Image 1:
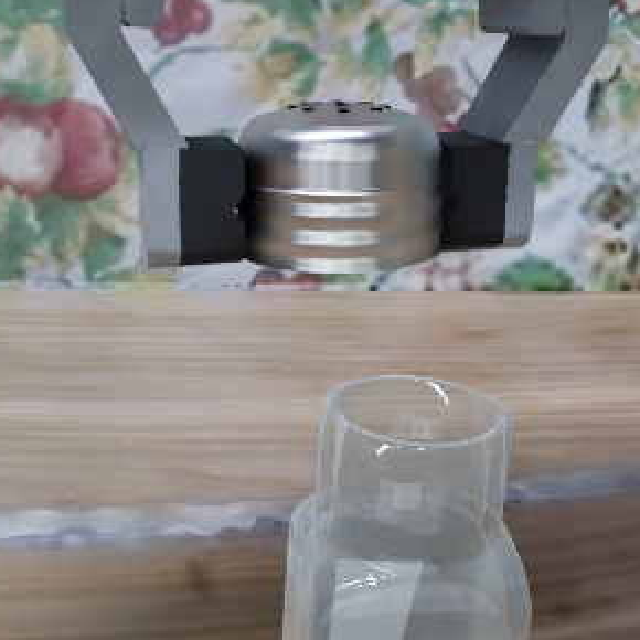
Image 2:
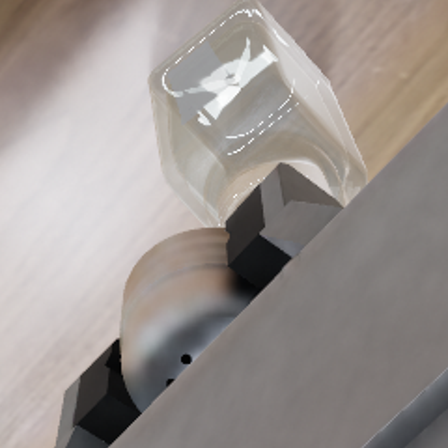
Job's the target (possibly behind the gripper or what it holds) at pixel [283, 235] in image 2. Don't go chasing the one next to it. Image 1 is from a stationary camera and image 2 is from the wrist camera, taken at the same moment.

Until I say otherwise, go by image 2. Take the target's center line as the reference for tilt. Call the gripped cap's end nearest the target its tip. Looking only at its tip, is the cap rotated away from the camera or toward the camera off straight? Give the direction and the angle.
Toward the camera, 3°
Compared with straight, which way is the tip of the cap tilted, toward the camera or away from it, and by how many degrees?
Toward the camera, 3°
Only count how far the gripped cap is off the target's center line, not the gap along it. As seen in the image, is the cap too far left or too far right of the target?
Too far left
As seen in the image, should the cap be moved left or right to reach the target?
Right
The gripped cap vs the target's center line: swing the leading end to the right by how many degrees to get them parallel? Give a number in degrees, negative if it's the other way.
-4
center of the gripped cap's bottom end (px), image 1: x=338, y=245
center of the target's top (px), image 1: x=417, y=409
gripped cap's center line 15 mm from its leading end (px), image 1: x=338, y=150
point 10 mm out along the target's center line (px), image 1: x=423, y=348
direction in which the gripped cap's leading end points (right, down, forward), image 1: [-0.03, 0.96, 0.26]
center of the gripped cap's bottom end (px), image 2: x=212, y=304
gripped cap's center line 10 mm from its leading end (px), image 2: x=213, y=339
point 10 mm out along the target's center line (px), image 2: x=291, y=260
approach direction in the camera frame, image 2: [-0.07, -0.31, 0.95]
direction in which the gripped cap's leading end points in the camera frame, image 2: [-0.02, -0.36, 0.93]
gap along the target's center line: 23.1 mm
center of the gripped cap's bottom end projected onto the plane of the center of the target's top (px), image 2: x=203, y=242
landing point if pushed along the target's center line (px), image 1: x=328, y=383
